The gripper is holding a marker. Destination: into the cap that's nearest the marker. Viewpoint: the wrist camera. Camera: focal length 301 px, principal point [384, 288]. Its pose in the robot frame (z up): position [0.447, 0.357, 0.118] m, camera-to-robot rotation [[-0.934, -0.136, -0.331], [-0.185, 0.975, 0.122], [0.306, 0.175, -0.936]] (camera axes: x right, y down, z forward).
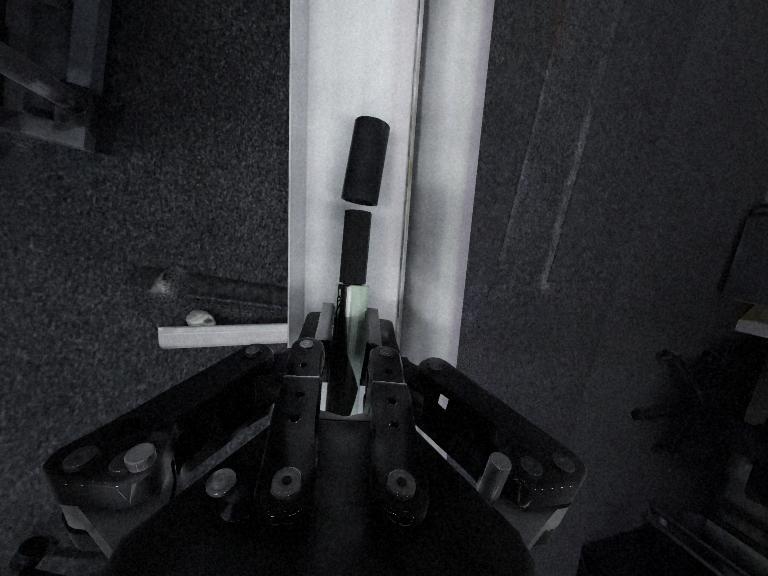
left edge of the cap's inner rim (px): [344, 199]
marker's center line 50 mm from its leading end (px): [350, 309]
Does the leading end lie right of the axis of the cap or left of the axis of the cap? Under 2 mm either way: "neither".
neither
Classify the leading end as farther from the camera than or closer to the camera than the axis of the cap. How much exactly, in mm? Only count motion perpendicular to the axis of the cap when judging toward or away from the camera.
Hard to tell from this view: probably between 9.0 mm closer and 6.0 mm farther. I'd look again from closer, or from another side.
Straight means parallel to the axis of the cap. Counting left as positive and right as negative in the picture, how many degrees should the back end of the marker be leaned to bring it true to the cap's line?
5°
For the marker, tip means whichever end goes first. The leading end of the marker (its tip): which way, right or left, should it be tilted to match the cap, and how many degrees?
Right, 5°
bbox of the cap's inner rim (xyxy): [344, 198, 373, 205]
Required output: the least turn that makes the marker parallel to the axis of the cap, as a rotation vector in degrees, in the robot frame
[-4, 0, -4]
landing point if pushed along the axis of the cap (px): [360, 201]
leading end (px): [358, 211]
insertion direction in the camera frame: [0.18, -0.98, -0.12]
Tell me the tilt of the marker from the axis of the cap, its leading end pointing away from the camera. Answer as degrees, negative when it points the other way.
3
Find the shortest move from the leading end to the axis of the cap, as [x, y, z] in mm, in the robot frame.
[-0.3, 0.0, -4.0]
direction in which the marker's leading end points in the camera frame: [0.09, -0.99, -0.08]
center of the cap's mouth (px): [359, 202]
